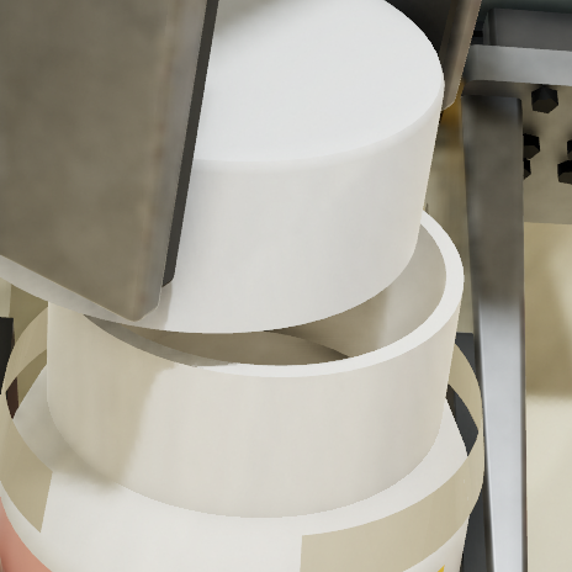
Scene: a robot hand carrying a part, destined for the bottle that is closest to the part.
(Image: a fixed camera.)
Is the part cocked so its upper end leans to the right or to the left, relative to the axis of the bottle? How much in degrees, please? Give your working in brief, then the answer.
Bottom at [184, 197]
10 mm back along its center line: [192, 118]
If it were straight, that would be at [189, 117]
The difference has a component of 2.9 px to the right
At about 9.38 px/mm, that's 2.9 / 9.38 = 0.3 mm
Its upper end leans asin(0.3 / 10) = 2° that way, so its bottom points to the left
So: right, 2 degrees
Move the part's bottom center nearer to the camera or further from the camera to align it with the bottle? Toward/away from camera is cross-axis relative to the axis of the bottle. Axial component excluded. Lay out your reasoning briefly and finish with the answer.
Bottom at [184, 197], bottle at [260, 253]
Gap along the axis ≈ 5.8 mm
Pushed straight on, it lands at [181, 242]
Its miss has a component of 5.1 px further from the camera
Scale that way ≈ 4.65 px/mm
Offset = 5.1 / 4.65 = 1.1 mm
So: nearer
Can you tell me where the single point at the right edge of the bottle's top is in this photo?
[466, 270]
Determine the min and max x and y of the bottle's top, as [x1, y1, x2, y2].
[49, 154, 463, 372]
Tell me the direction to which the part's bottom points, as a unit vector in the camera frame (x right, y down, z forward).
[-0.17, 0.83, 0.53]
